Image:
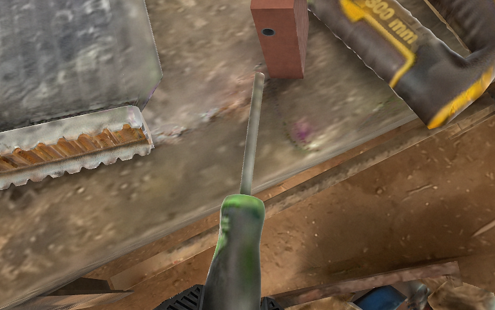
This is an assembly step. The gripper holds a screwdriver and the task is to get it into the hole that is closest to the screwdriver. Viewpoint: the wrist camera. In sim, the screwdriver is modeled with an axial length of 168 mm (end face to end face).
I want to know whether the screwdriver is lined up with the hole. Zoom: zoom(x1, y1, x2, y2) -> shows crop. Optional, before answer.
zoom(220, 0, 340, 120)
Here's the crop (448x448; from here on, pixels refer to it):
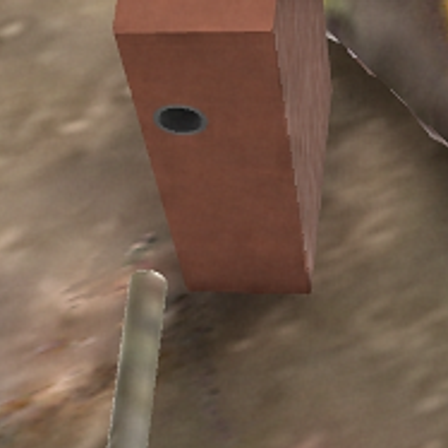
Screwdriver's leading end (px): (149, 277)
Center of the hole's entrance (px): (180, 120)
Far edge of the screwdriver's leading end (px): (147, 286)
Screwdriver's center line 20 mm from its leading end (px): (130, 400)
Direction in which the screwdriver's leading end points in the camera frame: [0.14, -0.94, 0.32]
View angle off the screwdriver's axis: 61 degrees
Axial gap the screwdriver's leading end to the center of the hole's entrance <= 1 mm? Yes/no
No
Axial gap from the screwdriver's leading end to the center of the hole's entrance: 27 mm
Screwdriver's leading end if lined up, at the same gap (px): (159, 278)
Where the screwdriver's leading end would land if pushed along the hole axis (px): (170, 118)
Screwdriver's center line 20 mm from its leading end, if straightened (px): (132, 401)
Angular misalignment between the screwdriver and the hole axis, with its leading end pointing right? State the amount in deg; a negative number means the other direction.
1
